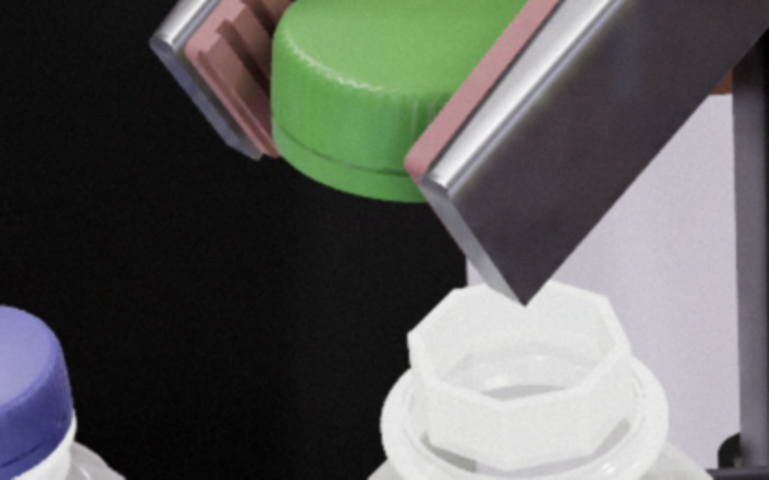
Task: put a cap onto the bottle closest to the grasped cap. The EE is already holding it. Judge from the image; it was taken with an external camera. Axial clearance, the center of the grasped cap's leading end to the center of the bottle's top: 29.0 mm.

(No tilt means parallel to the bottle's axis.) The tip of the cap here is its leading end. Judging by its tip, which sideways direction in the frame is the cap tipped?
Left
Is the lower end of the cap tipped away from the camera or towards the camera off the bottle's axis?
towards
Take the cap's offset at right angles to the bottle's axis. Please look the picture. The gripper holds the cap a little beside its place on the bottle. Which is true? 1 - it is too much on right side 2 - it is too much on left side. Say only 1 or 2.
2
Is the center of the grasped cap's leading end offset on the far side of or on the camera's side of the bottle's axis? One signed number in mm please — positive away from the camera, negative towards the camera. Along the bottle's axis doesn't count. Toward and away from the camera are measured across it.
-3
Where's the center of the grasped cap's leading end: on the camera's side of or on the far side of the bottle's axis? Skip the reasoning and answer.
camera's side
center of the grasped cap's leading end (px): (416, 129)
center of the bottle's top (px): (517, 340)
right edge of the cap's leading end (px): (561, 131)
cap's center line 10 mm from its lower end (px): (419, 40)
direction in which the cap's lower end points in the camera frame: [-0.01, 0.90, 0.44]
